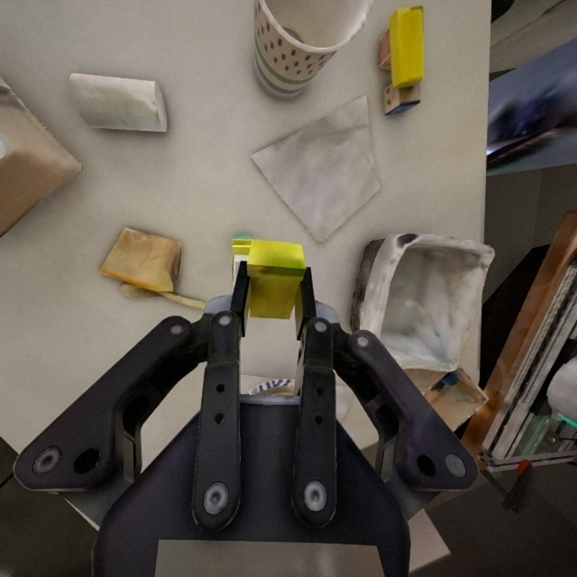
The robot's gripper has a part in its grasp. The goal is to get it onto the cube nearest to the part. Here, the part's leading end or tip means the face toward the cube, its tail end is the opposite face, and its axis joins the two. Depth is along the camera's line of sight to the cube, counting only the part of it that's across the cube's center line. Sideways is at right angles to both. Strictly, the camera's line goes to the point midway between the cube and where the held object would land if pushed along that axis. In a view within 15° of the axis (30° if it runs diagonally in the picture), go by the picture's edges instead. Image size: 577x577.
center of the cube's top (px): (254, 281)
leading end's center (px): (273, 283)
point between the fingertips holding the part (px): (274, 276)
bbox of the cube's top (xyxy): [233, 261, 275, 300]
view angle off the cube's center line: 16.7 deg
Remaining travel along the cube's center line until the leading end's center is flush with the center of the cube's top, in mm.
Can't tell exactly from this far: probably 14 to 32 mm. A closer look would settle it.
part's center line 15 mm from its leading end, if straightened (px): (277, 290)
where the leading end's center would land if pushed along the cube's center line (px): (269, 277)
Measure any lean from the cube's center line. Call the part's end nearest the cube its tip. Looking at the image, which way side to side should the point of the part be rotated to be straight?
Left
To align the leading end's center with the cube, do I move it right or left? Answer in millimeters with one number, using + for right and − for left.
-11.0
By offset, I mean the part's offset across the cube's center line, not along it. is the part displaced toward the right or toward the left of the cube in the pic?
toward the right
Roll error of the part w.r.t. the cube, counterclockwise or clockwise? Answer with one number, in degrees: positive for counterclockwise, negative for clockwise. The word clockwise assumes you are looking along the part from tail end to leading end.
+0.9
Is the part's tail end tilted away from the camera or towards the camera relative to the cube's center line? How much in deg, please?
12.6 deg away
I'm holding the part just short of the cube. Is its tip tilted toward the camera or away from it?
Toward the camera.
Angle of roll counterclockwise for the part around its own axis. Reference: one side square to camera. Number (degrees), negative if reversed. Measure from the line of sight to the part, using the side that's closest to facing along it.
-3.2
